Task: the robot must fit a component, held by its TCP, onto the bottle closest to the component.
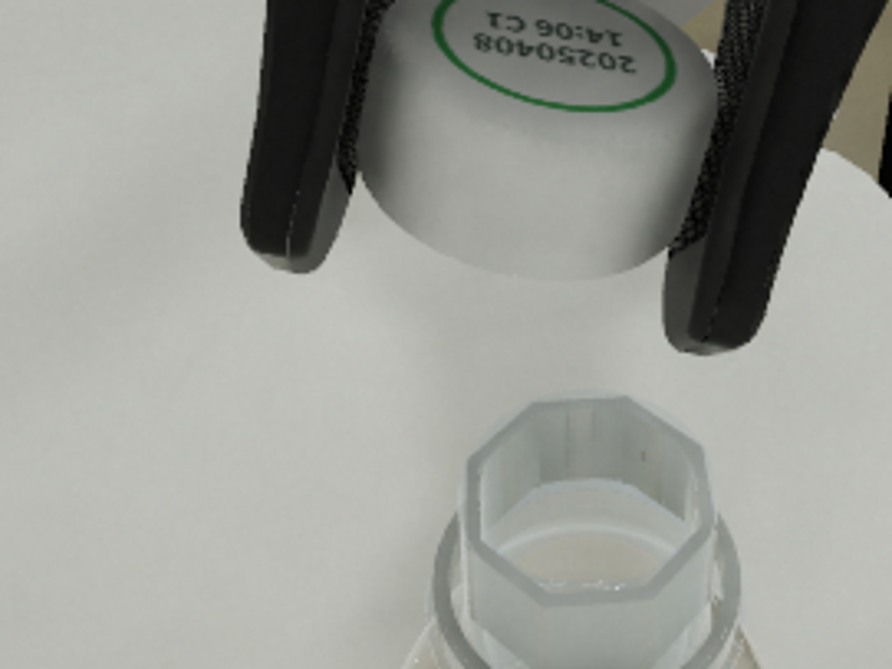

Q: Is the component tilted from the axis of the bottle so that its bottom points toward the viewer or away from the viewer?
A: Toward
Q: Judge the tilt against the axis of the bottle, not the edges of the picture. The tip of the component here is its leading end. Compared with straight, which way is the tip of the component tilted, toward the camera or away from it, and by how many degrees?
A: Toward the camera, 5°
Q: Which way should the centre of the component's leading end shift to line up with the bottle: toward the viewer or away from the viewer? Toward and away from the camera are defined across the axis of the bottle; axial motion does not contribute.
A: Toward
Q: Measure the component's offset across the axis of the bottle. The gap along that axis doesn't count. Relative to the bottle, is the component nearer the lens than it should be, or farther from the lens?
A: Farther
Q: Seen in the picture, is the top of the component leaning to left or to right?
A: right
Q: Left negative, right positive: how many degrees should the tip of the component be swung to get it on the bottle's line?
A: 12°
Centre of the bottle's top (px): [588, 488]
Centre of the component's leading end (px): [523, 173]
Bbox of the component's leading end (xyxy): [355, 81, 684, 284]
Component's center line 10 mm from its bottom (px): [545, 82]
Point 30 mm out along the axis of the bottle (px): [590, 257]
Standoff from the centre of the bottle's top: 29.5 mm
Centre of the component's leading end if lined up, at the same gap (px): [590, 261]
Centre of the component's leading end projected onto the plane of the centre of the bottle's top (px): [528, 394]
